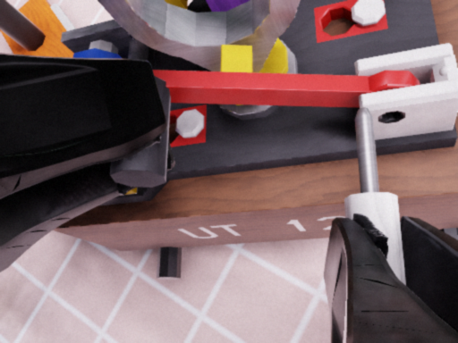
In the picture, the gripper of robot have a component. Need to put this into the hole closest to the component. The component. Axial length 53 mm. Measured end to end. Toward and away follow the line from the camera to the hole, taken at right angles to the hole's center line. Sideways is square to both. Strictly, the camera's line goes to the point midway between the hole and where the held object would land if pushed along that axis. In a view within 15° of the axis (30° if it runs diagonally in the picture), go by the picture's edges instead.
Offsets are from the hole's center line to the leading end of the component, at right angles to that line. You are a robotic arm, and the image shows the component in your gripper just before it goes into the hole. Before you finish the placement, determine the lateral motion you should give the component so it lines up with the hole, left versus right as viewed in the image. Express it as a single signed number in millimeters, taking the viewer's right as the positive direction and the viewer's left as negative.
+8 mm

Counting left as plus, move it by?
-8 mm

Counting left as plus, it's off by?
8 mm

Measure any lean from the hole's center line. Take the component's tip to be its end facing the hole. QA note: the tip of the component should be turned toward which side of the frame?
Left

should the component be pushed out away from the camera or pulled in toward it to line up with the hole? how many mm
pushed out away from the camera, 11 mm

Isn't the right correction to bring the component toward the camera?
No

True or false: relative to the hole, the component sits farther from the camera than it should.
False

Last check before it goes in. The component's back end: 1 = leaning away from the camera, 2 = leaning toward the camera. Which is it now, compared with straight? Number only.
1
